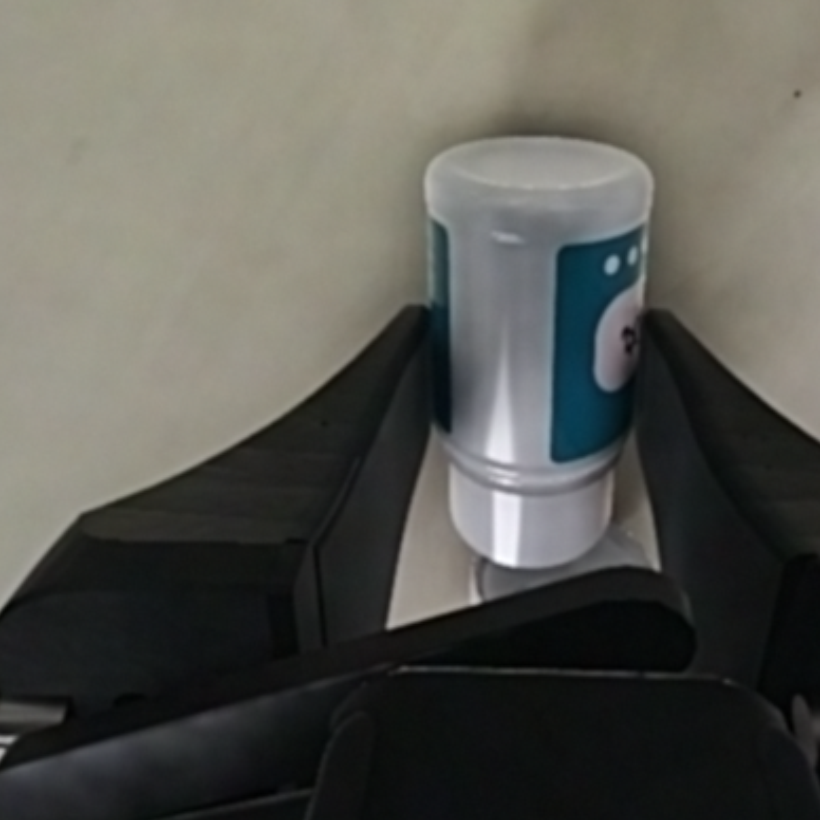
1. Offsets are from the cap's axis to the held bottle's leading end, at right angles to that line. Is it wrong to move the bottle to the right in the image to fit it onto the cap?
No
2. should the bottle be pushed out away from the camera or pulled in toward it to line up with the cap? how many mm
pulled in toward the camera, 1.4 mm
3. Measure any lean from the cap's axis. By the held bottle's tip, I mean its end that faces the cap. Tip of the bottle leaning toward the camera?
No
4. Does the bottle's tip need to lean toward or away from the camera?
It needs to lean toward the camera.
